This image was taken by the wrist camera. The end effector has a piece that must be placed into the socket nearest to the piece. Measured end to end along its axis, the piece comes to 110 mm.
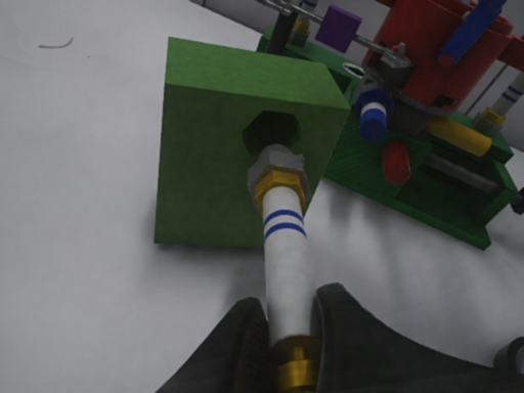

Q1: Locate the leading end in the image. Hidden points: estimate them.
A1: (275, 158)
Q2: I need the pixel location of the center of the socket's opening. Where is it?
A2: (271, 135)
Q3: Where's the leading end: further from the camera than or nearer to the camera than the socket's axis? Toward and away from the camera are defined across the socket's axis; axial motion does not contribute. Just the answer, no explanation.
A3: further
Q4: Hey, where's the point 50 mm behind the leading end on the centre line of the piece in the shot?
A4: (283, 226)
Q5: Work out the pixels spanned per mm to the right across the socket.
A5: 2.2
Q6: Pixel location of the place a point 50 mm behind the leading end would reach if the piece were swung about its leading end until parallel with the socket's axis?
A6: (299, 245)
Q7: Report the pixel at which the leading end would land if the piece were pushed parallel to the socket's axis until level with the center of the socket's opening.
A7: (272, 147)
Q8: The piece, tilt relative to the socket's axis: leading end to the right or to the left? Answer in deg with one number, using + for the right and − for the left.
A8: 4
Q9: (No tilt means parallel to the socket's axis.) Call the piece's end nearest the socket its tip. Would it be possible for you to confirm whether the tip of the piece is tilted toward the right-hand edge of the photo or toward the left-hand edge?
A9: It is tilted toward the right-hand edge.
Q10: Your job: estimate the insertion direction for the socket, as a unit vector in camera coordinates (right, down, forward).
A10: [-0.14, -0.68, 0.71]
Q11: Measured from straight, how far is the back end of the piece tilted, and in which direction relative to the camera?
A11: 12°, toward the camera
